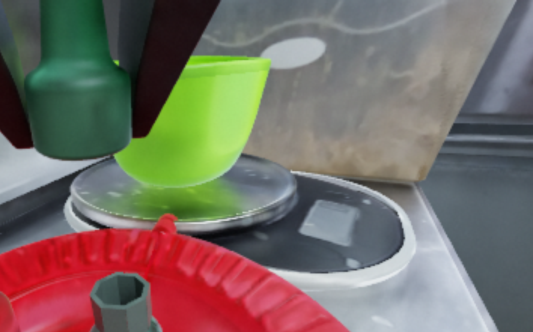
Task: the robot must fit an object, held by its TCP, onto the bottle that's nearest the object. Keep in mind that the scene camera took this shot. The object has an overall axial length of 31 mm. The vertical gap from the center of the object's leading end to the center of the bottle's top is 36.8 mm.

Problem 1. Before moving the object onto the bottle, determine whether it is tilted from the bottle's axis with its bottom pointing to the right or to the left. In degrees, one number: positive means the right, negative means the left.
-1
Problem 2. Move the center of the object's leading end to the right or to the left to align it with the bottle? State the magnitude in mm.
Right, 3.3 mm
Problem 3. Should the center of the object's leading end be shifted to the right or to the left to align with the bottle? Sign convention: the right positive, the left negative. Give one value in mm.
3.3
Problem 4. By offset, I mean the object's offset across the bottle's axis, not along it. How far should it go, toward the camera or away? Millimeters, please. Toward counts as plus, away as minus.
+3.6 mm
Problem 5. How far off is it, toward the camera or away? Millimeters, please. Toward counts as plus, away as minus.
-3.6 mm
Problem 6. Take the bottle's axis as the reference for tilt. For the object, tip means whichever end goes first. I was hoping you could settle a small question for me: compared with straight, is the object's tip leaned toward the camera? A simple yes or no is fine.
No
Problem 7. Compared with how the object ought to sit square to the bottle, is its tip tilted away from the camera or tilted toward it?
Away from the camera
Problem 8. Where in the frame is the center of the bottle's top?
(119, 289)
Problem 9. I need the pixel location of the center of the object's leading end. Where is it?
(84, 145)
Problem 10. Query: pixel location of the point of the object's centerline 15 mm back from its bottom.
(73, 64)
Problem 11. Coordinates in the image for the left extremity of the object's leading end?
(34, 149)
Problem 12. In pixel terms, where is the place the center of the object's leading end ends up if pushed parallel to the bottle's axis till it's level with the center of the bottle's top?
(106, 283)
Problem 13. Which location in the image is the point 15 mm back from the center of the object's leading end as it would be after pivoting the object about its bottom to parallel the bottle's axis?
(71, 64)
